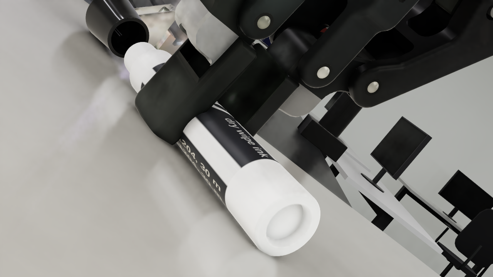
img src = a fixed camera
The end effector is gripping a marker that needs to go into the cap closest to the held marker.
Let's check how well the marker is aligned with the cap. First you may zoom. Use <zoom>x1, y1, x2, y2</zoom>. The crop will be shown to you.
<zoom>80, 0, 180, 100</zoom>
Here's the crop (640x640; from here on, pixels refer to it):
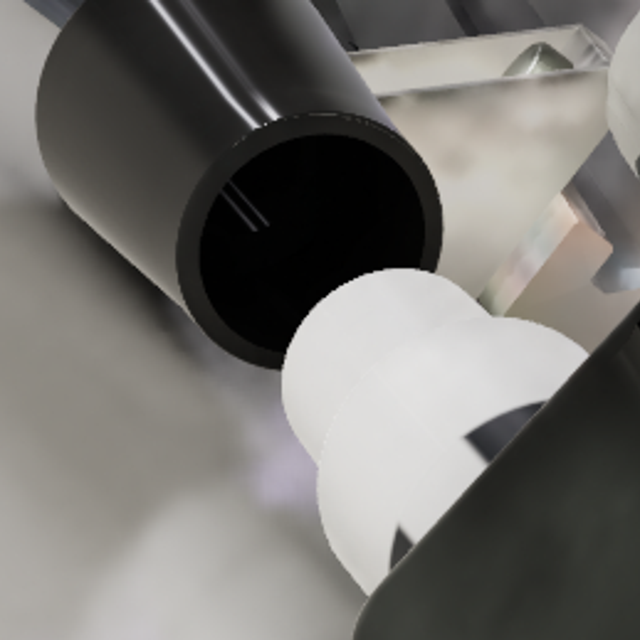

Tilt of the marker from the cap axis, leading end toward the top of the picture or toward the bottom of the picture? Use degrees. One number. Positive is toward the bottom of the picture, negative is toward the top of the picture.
0

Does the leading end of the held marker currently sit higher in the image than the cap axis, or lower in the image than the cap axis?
Lower

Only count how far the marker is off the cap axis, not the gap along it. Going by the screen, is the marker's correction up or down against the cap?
The correction is up on the screen.

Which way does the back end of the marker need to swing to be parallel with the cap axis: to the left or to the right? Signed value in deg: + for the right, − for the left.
0

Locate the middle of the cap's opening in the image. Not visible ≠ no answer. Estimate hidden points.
(313, 245)

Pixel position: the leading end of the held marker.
(388, 372)

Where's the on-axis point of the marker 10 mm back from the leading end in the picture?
(454, 446)

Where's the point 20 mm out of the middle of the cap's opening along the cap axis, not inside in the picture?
(436, 386)

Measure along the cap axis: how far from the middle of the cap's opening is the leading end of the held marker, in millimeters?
14.5 mm

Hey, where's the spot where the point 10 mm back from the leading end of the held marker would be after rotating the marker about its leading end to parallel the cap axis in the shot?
(452, 447)

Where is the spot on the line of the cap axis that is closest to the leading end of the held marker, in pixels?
(401, 346)
